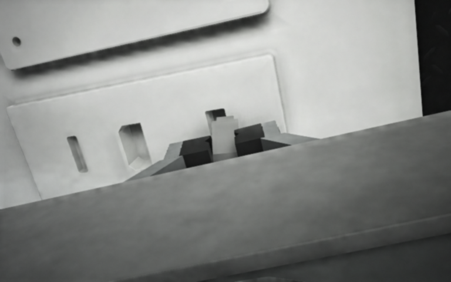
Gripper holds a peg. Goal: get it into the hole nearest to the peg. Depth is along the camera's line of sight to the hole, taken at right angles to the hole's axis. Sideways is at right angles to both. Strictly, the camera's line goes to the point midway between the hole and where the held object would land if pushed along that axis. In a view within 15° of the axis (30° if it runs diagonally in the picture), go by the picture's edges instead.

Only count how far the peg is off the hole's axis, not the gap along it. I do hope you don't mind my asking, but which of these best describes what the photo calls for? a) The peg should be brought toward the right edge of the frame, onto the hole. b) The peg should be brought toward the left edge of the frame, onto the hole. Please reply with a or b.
b
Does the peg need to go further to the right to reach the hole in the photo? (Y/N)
N
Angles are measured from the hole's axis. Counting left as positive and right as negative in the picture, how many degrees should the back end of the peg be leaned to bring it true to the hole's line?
10.0°
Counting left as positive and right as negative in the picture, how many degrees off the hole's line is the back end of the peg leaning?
-10.0°
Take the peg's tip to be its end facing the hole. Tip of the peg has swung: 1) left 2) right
1
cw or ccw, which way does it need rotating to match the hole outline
ccw
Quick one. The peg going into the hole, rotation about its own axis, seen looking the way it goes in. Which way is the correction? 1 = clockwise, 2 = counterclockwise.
2
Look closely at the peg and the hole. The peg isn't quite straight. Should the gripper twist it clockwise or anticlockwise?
anticlockwise
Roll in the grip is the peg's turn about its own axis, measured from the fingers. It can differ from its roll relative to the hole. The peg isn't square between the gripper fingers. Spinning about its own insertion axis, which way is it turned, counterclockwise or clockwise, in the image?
clockwise
